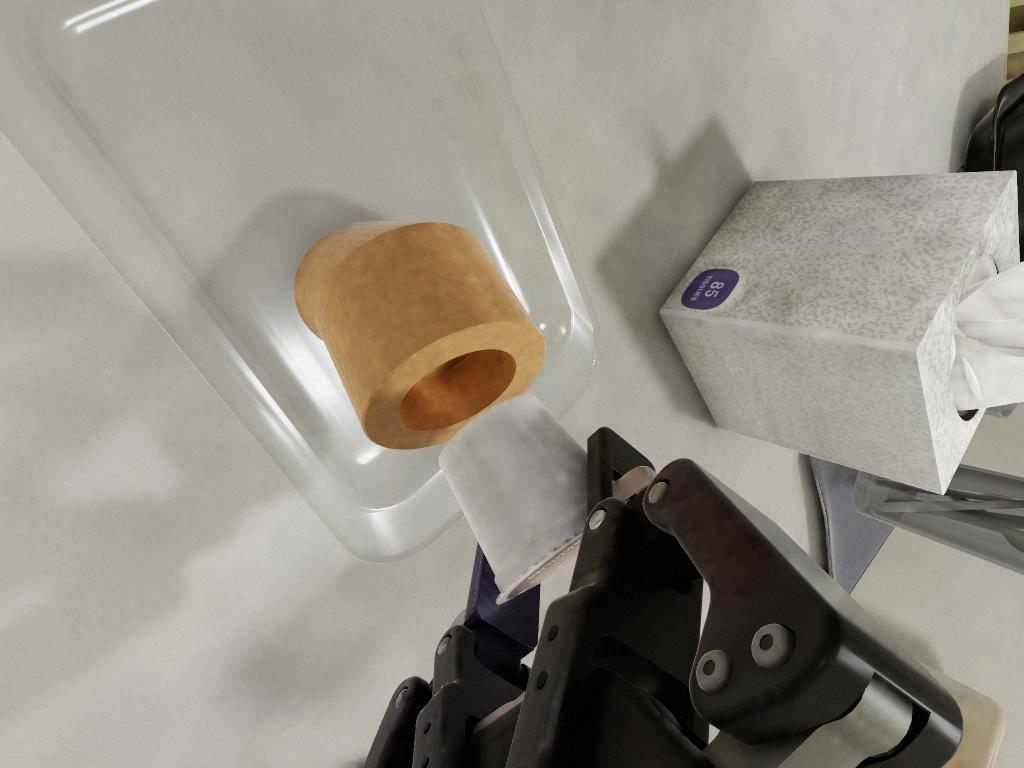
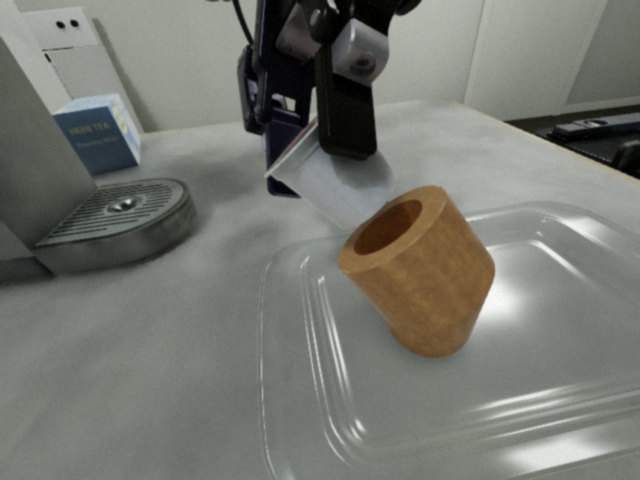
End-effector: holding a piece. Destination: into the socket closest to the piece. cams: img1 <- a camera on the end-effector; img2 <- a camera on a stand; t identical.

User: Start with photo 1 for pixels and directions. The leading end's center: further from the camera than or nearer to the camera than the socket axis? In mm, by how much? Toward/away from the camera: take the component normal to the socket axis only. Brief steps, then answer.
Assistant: Photo 1: leading end at [488, 431], socket at [459, 392]
Photo 2: leading end at [367, 201], socket at [385, 226]
Let g be the gap along the axis, d the offset away from photo 1's camera, and s the offset to the right in photo 1
s ≈ 2.1 mm
In photo 1 it looks 15.0 mm out along the axis: 0.89 g + 0.46 d = 15.0
In photo 2 it looks 0.5 mm across the axis (right is positive): -0.99 d + 0.14 s = 0.5
Solving: g = 17.0 mm, d = -0.2 mm
=> nearer, 0.2 mm

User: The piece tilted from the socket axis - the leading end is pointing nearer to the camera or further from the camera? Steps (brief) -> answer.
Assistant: If it were straight, the piece would be seen about 67° from end-on
It's seen about 72° from end-on
Its tail end leans 72 - 67 = 5° further from the camera, so its leading end points nearer to the camera
=> nearer

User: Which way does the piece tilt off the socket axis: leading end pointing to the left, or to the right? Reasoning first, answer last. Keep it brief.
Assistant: Leading end at [488, 431]
30 mm back along its center line: [544, 512]
If it were straight, that would be at [535, 516]
The difference has a component of 9.9 px to the right
At about 3.47 px/mm, that's 9.9 / 3.47 = 2.9 mm
Its tail end leans asin(2.9 / 30) = 6° that way, so its leading end points to the left
=> left

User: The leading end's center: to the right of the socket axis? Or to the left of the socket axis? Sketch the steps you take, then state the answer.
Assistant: Leading end at [488, 431], socket at [459, 392]
Gap along the axis ≈ 17.1 mm
Pushed straight in, it lands at [465, 388]
Its miss has a component of 6.7 px to the right
Scale that way ≈ 3.14 px/mm
Offset = 6.7 / 3.14 = 2.1 mm
=> right

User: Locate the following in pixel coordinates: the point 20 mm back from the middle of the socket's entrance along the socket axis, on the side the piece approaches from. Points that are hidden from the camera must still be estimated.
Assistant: [487, 443]

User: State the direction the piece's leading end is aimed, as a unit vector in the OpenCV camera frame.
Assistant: [-0.55, -0.76, 0.35]

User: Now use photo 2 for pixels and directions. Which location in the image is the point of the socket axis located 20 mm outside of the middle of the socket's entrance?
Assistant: [362, 197]

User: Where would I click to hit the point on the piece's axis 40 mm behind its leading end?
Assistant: [308, 139]

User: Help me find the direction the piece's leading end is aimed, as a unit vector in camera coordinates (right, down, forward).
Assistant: [0.70, 0.63, 0.33]

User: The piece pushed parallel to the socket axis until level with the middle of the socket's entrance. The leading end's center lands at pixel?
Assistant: [387, 227]
